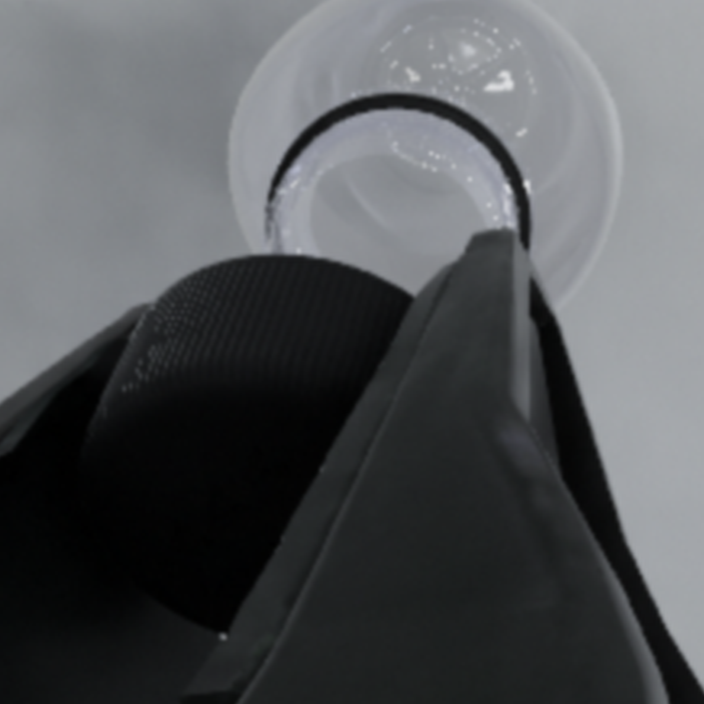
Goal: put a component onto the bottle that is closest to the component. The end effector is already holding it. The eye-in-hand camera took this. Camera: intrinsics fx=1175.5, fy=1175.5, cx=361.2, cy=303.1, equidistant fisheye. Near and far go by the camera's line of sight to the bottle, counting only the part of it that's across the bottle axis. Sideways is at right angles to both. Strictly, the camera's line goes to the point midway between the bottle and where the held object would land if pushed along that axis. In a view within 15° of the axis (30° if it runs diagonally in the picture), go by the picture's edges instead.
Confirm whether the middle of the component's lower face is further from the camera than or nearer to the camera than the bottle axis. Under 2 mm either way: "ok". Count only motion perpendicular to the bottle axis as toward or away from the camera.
Further

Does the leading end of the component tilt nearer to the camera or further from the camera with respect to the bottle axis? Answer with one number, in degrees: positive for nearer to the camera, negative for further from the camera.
19

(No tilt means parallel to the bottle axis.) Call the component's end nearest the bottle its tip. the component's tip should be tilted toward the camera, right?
no
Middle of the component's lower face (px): (303, 407)
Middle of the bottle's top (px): (386, 258)
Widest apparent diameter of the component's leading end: 367 px
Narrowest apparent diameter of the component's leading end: 273 px
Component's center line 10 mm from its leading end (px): (277, 493)
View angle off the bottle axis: 15 degrees
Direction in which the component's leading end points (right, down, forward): [0.15, -0.58, 0.80]
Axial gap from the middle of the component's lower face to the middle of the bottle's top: 30 mm
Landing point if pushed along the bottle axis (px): (349, 303)
